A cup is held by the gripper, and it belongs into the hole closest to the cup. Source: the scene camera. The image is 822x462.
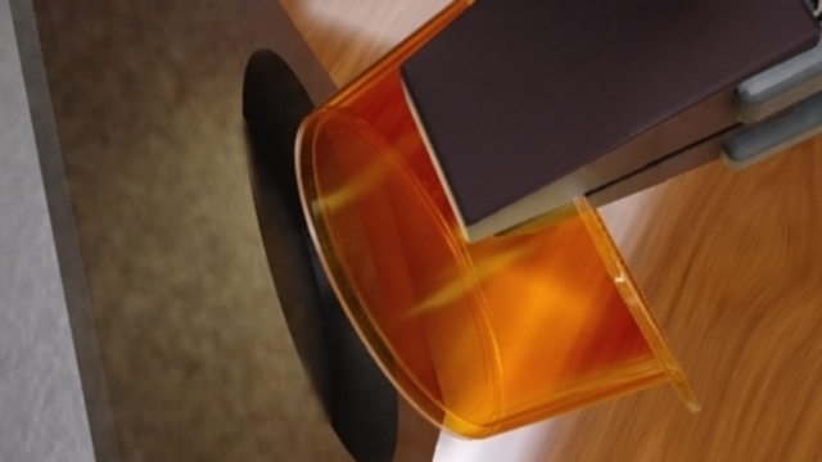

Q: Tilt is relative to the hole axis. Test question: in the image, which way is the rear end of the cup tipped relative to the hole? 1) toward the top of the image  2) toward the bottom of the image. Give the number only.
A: 1
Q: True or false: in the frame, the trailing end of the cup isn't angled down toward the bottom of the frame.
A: True
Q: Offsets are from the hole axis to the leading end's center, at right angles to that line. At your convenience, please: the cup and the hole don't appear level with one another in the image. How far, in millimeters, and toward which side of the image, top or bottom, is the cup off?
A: Toward the bottom, 6 mm
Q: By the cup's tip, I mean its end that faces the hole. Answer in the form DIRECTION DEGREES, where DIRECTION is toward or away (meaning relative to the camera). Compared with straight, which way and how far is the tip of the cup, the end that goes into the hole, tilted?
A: away 13
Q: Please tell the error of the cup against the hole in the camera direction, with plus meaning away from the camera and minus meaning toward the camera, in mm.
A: +8 mm
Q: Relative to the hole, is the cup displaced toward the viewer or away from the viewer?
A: Away from the viewer
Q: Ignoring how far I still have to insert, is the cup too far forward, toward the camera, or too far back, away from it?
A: It's too far back.
